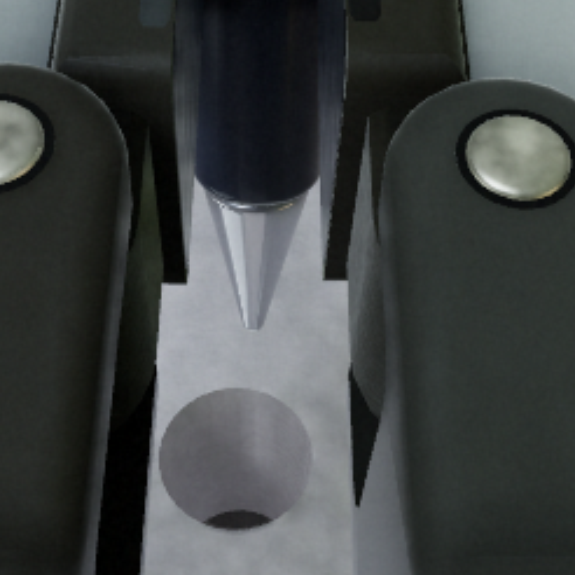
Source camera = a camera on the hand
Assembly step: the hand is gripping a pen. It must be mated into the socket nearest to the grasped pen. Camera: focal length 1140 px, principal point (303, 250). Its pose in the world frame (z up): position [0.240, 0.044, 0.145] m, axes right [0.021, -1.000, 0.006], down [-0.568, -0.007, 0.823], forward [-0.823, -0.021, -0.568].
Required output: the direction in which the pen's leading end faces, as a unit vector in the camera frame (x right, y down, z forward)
[-0.04, 0.77, 0.63]
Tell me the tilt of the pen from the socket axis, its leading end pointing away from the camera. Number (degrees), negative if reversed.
-16
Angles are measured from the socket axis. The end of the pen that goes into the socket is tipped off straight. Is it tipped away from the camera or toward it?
toward
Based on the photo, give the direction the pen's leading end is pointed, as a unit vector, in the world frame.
[-0.96, 0.03, 0.28]
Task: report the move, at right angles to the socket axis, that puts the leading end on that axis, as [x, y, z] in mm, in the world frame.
[0.0, 2.0, 4.2]
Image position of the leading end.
(253, 326)
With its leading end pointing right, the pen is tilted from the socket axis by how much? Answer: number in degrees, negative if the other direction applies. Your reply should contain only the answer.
-1
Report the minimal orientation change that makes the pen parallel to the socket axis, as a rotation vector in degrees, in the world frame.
[0, -16, 1]
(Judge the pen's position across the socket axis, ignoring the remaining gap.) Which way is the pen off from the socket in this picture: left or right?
right
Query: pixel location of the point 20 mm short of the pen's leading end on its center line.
(256, 169)
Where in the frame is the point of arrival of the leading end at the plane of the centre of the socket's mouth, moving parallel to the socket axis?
(253, 424)
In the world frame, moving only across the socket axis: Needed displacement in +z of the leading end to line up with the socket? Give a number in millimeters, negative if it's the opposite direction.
4.2
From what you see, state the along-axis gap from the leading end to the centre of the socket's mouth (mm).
23.0
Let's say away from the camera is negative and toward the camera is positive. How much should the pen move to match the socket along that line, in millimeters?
+4.1 mm
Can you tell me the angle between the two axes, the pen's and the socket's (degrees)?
16
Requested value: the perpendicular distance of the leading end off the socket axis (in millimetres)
4.6
